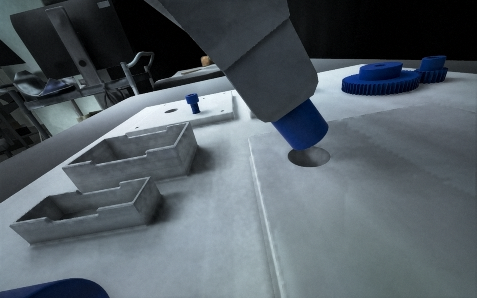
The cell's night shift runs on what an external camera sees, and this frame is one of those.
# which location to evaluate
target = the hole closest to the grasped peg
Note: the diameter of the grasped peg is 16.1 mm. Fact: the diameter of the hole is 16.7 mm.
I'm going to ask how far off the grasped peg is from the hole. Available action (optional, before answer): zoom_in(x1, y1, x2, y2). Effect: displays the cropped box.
zoom_in(250, 80, 350, 180)
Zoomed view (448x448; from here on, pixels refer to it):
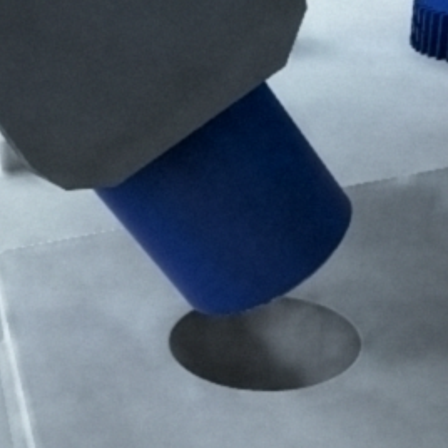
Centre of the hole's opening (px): [261, 337]
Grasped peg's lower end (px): [266, 253]
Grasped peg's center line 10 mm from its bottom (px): [203, 172]
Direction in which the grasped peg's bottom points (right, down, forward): [0.67, 0.68, 0.30]
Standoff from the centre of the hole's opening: 9 mm
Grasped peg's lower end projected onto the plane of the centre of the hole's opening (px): [265, 337]
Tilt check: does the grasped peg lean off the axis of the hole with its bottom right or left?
Right
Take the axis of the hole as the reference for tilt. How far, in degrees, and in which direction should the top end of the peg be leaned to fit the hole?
31° to the right
